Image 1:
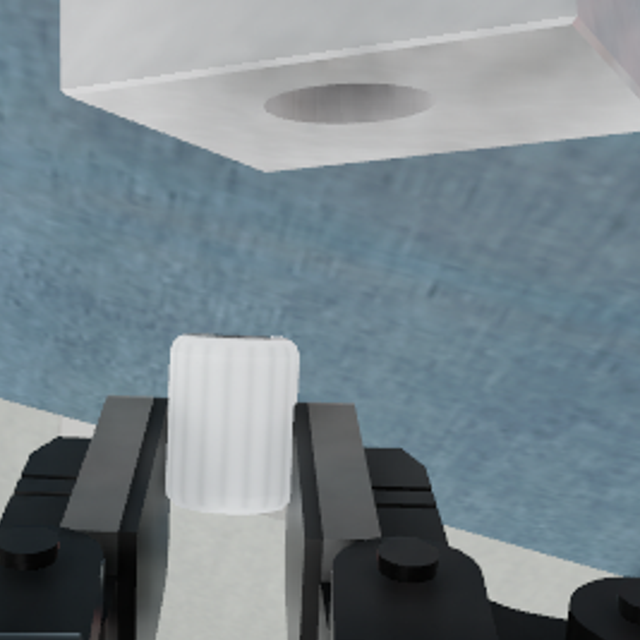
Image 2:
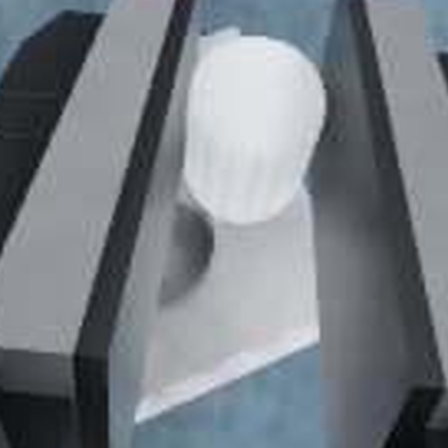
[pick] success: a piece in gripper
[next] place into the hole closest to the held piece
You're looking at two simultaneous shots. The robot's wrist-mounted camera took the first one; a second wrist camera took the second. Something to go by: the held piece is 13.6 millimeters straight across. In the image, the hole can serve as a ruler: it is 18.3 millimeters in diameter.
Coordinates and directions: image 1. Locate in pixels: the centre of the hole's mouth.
(349, 104)
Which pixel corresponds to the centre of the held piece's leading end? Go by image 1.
(235, 336)
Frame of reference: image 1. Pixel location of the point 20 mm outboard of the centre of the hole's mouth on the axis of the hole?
(354, 290)
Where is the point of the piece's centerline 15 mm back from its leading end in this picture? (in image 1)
(229, 475)
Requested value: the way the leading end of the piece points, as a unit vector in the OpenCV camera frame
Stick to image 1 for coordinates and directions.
[0.04, -1.00, -0.01]
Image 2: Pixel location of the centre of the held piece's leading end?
(242, 169)
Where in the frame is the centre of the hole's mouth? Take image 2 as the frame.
(151, 239)
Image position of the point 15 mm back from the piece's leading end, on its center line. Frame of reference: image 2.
(255, 104)
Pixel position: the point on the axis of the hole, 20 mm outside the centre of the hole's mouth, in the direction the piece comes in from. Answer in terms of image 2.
(134, 198)
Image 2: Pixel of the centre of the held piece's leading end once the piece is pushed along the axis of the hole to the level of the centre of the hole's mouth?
(240, 224)
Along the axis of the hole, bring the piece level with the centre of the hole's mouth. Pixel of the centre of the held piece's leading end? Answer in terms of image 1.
(231, 113)
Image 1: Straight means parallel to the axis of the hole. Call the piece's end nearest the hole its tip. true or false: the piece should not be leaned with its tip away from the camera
false
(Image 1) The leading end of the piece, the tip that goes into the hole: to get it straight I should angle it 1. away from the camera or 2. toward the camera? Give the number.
1
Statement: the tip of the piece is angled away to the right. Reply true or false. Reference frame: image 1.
true
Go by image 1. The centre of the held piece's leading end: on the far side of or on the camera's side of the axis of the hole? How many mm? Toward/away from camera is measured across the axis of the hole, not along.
Far side, 2.7 mm
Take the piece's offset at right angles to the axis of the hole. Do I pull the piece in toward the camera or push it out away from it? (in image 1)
Pull it in toward the camera, 2.7 mm.
